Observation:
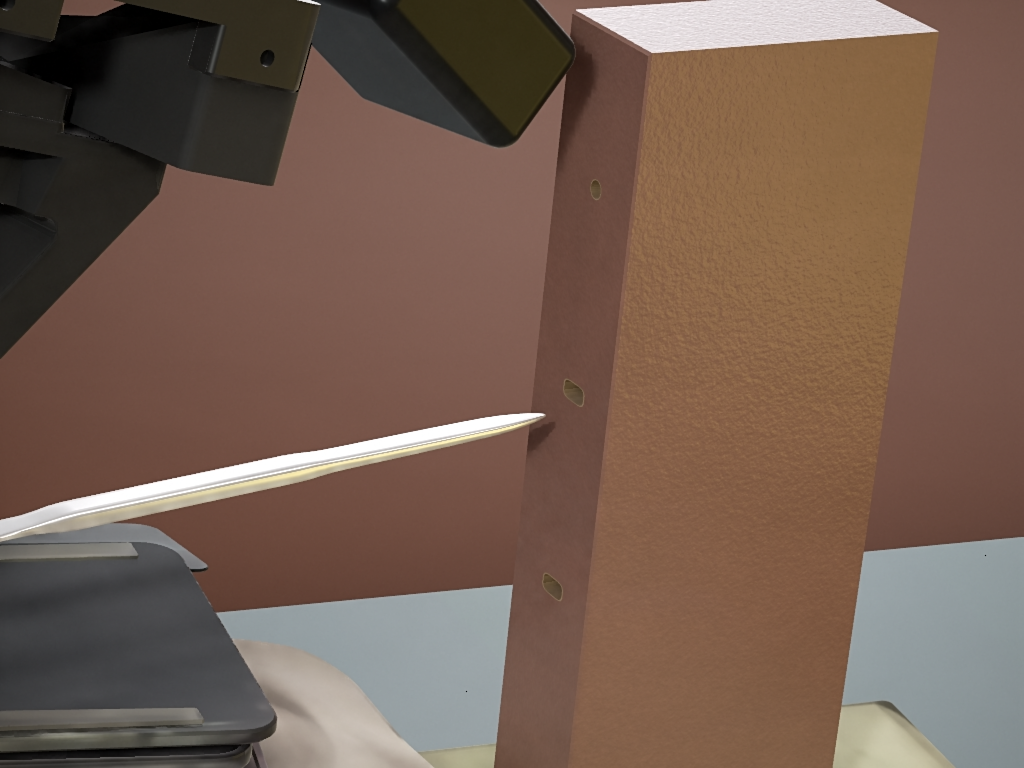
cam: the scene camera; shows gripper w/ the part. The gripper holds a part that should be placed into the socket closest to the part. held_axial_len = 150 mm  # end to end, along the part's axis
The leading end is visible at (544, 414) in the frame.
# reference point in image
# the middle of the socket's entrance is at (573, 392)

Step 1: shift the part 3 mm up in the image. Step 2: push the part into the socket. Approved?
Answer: Not yet. Tilt the part's rear end 4° up in the image and 7° farther from the camera, pivoting on its leading end. Then make that move, and slide it straight in.
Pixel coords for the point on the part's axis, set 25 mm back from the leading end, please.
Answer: (429, 439)
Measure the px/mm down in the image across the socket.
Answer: 5.7
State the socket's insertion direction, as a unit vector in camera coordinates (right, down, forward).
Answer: [0.86, -0.11, 0.49]
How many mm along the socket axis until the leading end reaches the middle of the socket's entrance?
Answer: 6 mm
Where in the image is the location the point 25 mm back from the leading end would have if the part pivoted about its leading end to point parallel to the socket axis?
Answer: (419, 431)
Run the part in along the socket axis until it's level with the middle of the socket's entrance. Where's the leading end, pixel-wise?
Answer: (575, 410)
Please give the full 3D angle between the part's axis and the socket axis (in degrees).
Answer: 8
